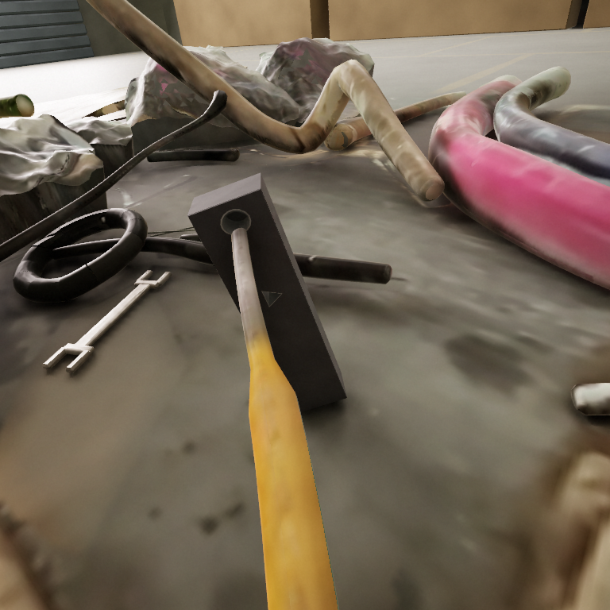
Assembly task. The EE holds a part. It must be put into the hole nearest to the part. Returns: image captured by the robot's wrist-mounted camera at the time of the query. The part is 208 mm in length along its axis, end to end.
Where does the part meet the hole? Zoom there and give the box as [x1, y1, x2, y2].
[180, 190, 280, 290]
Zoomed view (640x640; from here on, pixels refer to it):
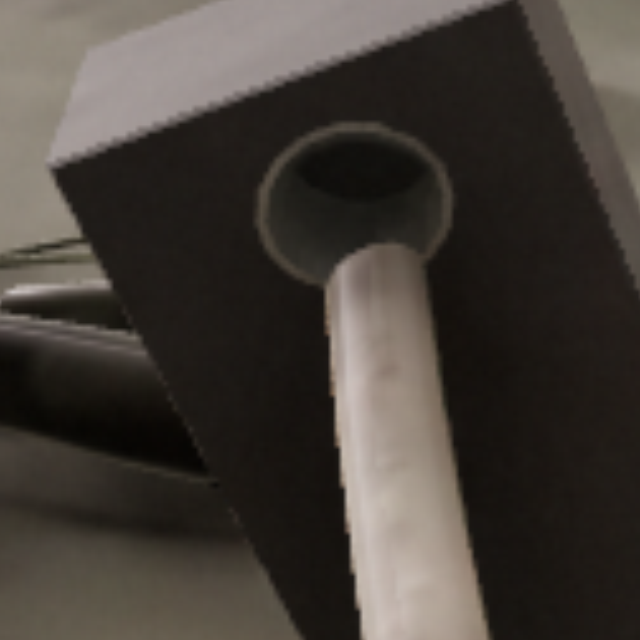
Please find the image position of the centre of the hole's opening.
(354, 209)
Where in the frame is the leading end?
(374, 273)
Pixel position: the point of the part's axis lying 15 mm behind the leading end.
(403, 457)
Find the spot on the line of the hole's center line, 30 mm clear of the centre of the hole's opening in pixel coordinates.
(320, 505)
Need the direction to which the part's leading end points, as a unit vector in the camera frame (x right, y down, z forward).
[-0.20, -0.67, 0.72]
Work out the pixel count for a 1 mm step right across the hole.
20.6
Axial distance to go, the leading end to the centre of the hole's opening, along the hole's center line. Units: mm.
4 mm
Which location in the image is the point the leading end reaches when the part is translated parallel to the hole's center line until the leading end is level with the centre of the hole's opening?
(377, 242)
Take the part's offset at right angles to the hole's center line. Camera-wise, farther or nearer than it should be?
Farther
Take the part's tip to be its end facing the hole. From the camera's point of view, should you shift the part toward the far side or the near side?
The near side
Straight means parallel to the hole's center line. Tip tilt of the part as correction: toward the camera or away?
As correction, the tip should be tilted 7.5° away from the camera.
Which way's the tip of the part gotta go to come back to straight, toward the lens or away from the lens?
Away
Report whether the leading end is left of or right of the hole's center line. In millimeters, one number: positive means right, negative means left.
+1
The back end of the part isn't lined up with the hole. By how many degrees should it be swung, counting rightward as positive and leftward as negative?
-7.8°
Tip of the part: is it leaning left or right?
Left.
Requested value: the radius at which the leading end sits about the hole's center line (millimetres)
2
